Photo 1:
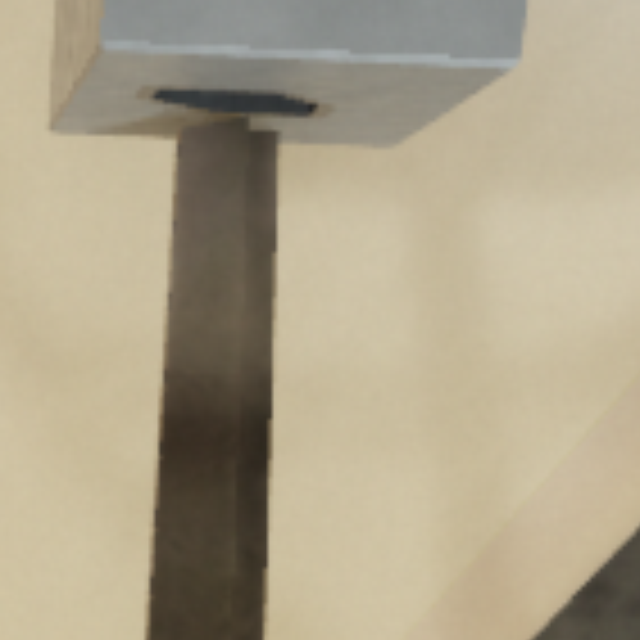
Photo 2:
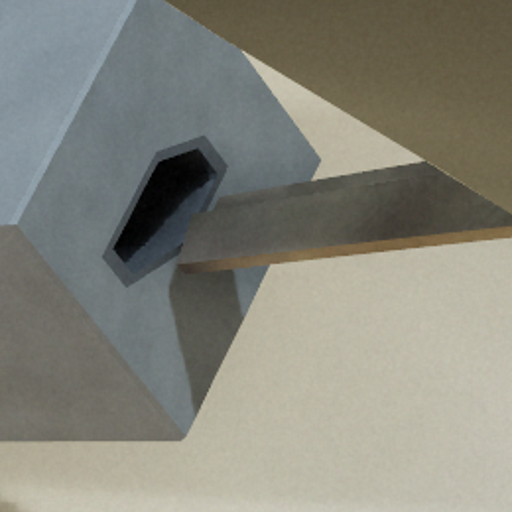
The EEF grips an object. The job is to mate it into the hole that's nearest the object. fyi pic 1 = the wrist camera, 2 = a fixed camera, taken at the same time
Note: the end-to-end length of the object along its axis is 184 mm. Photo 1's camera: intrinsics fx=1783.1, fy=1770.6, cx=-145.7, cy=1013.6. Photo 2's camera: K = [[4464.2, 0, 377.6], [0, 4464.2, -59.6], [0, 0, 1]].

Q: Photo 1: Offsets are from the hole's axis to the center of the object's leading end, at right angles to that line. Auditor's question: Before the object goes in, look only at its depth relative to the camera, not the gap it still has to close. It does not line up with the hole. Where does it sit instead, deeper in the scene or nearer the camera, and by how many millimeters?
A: Deeper in the scene, 3.9 mm
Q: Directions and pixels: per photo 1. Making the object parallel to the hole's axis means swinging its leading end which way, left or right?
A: right
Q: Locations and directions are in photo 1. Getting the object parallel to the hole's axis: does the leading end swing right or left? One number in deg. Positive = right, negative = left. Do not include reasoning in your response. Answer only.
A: 3
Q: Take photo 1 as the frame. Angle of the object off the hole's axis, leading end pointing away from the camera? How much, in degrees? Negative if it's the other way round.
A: 5
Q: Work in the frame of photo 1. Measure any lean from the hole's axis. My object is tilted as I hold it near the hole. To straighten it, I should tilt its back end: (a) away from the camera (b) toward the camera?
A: a
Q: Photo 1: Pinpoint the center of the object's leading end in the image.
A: (228, 120)
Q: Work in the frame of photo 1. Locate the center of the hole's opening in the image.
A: (235, 102)
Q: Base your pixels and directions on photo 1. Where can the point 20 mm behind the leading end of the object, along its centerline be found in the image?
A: (219, 357)
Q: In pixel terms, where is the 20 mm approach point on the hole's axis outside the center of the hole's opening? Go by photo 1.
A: (215, 349)
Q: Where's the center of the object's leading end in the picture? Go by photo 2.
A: (194, 236)
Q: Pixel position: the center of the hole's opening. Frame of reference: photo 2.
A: (166, 211)
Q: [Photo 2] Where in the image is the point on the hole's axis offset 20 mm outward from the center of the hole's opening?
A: (347, 203)
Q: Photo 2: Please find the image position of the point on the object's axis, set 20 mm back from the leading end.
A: (366, 210)
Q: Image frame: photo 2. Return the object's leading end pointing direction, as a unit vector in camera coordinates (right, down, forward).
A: [-0.76, 0.15, 0.63]
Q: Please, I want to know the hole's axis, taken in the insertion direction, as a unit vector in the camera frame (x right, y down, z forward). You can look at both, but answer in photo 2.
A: [-0.80, 0.07, 0.59]
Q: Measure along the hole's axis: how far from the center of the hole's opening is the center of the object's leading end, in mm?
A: 0.5 mm
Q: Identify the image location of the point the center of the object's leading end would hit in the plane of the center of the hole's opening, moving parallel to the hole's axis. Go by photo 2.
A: (190, 236)
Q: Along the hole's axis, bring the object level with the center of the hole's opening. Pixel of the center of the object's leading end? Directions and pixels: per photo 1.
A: (228, 113)
